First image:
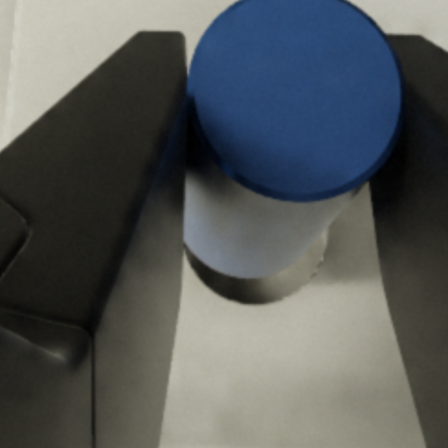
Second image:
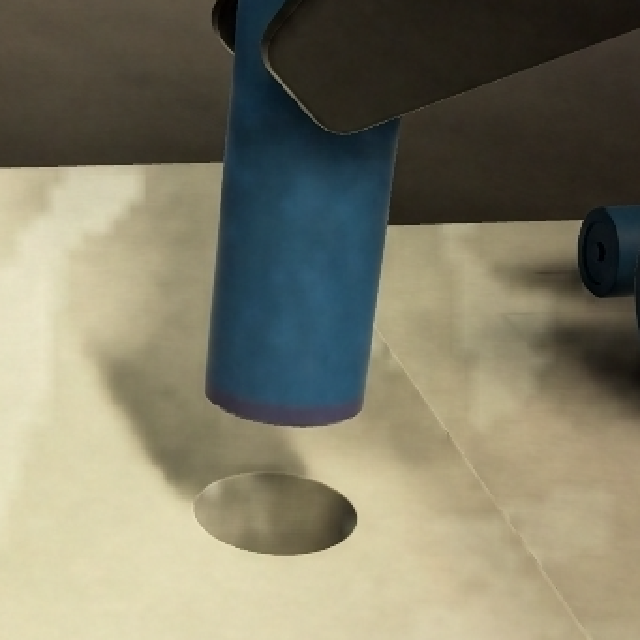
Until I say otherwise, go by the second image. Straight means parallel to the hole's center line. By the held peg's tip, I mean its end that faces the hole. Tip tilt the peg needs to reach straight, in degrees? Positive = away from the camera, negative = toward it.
+7°
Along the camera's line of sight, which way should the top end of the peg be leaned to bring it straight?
Toward the camera
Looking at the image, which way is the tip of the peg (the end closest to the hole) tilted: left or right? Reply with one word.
left
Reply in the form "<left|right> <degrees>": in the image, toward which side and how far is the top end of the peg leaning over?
right 2
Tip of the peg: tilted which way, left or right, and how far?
2° to the left
